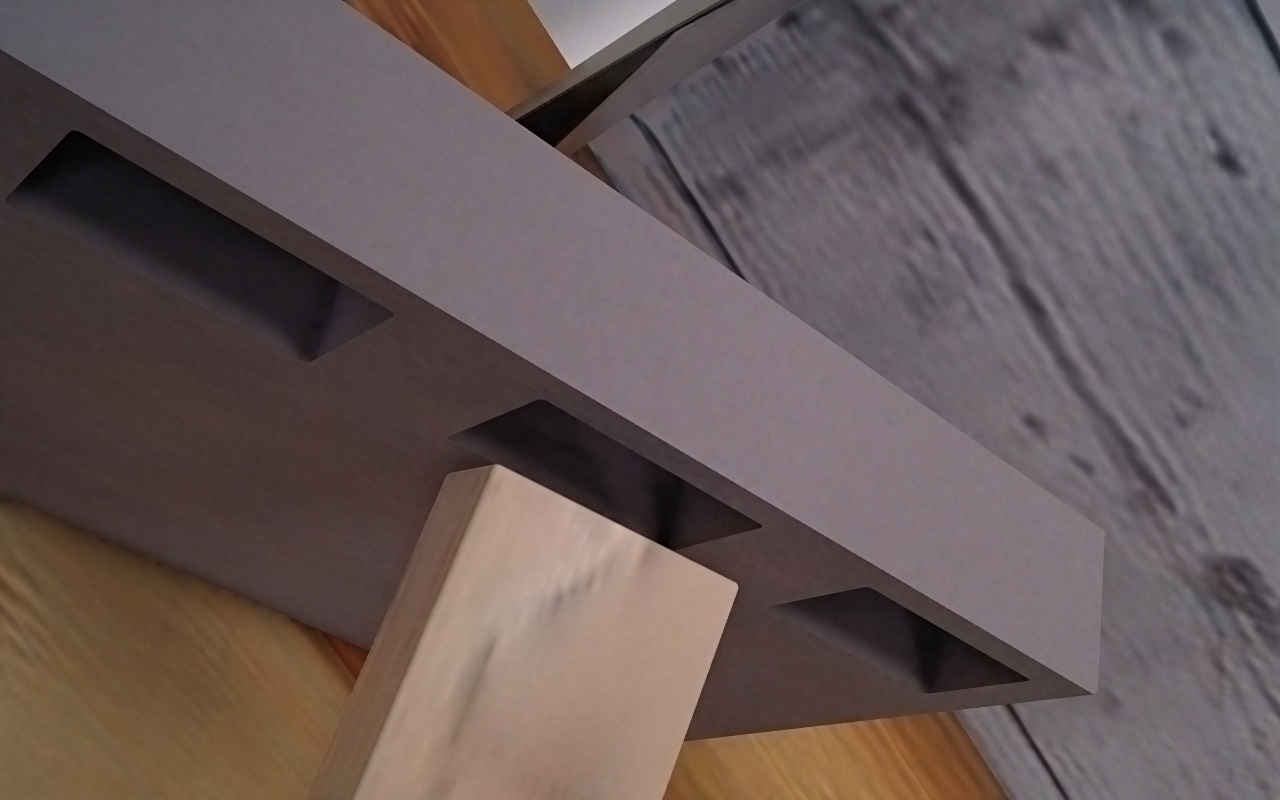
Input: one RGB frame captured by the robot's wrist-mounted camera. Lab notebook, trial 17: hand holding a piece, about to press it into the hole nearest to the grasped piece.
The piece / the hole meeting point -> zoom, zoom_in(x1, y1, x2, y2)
zoom_in(340, 190, 950, 800)
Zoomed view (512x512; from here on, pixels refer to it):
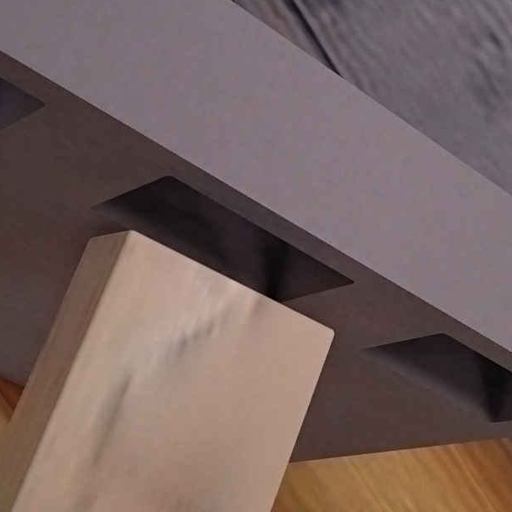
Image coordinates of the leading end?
[212, 282]
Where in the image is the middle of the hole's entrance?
[224, 245]
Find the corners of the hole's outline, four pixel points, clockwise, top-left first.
[88, 207], [169, 174], [356, 282], [270, 305]
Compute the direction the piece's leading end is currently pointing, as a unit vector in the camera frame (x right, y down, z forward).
[0.36, -0.89, 0.29]
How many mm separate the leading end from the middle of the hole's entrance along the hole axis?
6.0 mm
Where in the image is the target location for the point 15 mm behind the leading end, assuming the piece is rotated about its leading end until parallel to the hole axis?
[185, 400]
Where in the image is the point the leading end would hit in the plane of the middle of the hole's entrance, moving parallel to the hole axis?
[222, 238]
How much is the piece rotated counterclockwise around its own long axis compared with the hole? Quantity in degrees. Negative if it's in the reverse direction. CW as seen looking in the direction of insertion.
10.2
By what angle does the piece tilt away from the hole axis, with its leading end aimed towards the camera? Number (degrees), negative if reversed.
11.2
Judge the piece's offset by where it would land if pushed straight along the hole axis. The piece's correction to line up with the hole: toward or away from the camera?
Away
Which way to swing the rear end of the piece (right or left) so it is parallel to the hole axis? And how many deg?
8.8° right
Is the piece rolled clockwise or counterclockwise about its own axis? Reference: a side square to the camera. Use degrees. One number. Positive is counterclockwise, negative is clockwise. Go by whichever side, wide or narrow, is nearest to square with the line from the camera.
-21.9
